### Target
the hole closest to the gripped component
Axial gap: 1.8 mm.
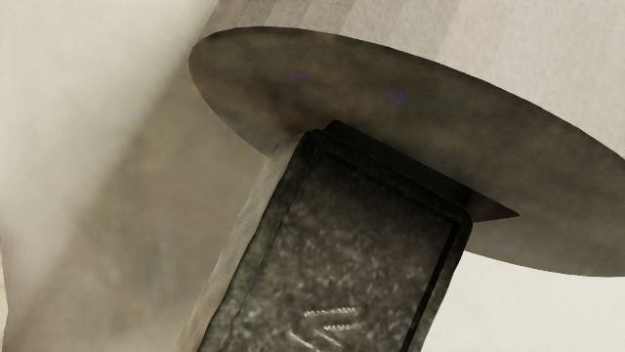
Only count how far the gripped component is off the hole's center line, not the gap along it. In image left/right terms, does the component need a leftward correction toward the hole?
No
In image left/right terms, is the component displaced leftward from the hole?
Yes
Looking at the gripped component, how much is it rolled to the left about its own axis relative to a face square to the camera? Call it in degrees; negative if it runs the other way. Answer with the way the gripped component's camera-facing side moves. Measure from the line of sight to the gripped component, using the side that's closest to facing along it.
-20
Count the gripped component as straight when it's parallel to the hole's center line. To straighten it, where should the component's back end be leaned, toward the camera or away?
It should be leaned toward the camera.
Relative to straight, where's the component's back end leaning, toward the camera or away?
It's leaning away from the camera.
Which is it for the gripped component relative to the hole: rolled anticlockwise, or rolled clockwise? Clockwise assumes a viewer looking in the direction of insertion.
Clockwise
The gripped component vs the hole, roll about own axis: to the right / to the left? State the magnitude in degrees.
Right, 7 degrees
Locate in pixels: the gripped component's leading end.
[373, 171]
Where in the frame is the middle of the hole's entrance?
[404, 178]
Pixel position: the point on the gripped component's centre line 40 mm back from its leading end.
[307, 314]
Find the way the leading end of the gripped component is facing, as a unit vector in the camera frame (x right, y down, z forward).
[0.43, -0.89, 0.15]
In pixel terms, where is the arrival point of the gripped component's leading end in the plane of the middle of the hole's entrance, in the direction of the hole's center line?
[375, 165]
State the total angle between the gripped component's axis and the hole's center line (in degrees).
4 degrees
